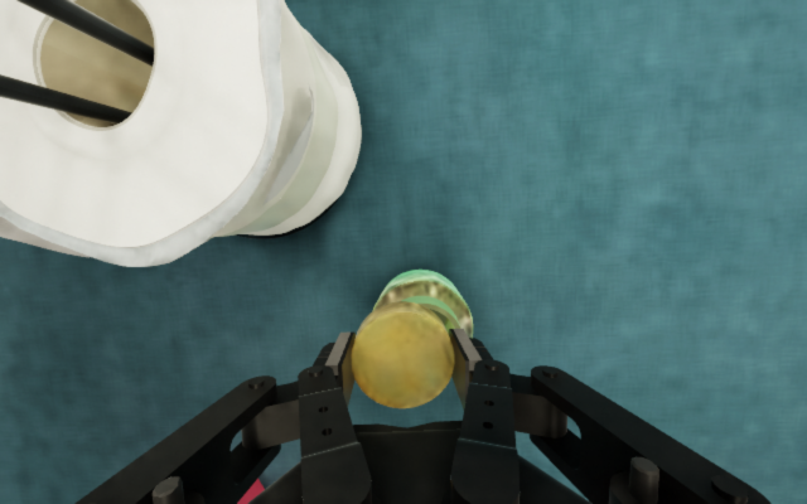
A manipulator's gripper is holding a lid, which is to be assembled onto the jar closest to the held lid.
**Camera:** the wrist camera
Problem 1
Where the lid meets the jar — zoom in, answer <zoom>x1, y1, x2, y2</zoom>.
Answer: <zoom>270, 240, 500, 470</zoom>
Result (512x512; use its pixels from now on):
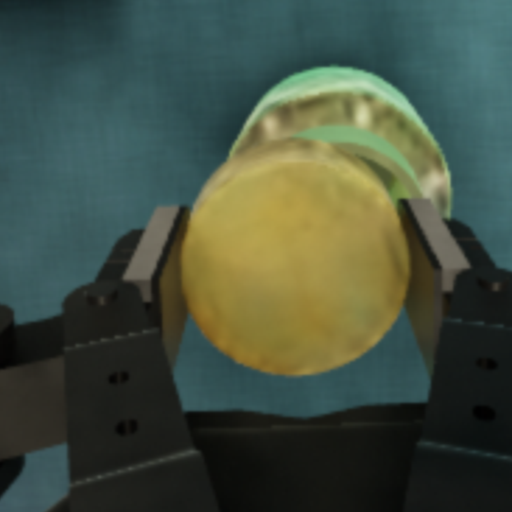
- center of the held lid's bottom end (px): (294, 239)
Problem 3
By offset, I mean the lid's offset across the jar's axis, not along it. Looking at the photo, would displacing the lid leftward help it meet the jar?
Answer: No
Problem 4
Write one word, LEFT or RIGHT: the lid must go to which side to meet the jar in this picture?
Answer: RIGHT
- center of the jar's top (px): (336, 231)
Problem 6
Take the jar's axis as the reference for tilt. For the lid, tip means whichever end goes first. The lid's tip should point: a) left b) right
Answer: b
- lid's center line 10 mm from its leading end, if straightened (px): (291, 260)
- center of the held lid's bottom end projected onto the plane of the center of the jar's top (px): (294, 233)
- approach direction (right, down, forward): [0.04, -0.15, 0.99]
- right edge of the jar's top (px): (430, 235)
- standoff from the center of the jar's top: 3.1 mm
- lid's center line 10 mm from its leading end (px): (294, 260)
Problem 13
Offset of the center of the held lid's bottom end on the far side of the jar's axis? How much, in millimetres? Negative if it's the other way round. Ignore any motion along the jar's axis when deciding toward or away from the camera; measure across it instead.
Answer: +0.9
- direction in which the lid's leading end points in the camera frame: [-0.02, -0.15, 0.99]
